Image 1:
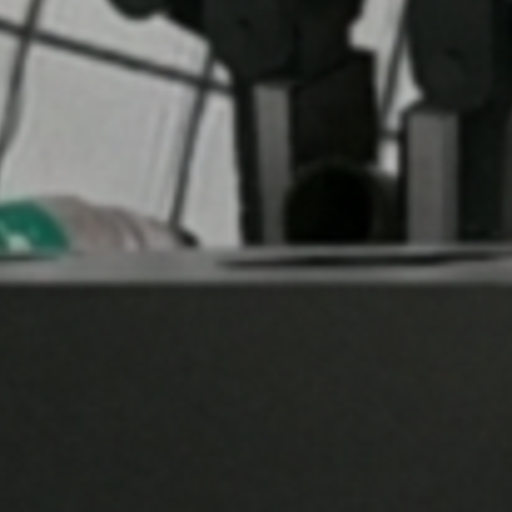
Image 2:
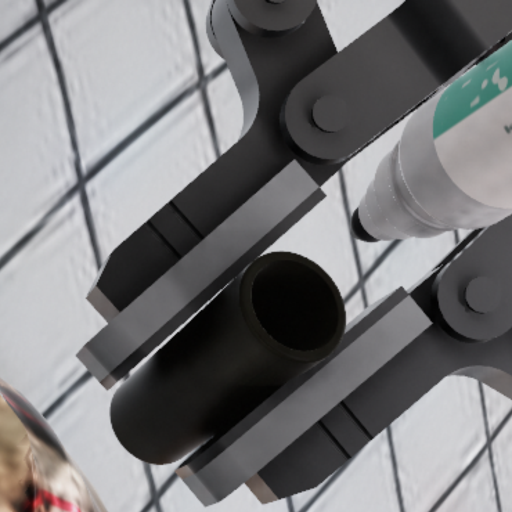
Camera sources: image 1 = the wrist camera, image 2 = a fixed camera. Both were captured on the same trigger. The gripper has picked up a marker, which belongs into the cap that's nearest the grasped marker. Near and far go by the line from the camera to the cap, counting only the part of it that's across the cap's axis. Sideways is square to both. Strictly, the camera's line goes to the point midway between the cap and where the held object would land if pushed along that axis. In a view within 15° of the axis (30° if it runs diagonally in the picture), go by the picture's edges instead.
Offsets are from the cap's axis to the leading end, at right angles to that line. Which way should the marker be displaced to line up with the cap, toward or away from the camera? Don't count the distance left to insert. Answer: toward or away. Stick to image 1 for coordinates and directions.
toward
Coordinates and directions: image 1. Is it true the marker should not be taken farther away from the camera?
Yes
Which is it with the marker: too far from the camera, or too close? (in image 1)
Too far from the camera, 2.6 mm.
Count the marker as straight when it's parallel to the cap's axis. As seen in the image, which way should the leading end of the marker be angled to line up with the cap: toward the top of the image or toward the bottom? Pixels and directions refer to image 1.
bottom
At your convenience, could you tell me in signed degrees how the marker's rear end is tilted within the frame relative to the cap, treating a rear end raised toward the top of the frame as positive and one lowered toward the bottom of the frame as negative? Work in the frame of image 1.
-9.7°
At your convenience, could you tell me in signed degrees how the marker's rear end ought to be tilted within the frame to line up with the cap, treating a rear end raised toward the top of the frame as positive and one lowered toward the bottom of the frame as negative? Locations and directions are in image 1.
+9.7°
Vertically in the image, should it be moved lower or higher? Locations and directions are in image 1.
Higher
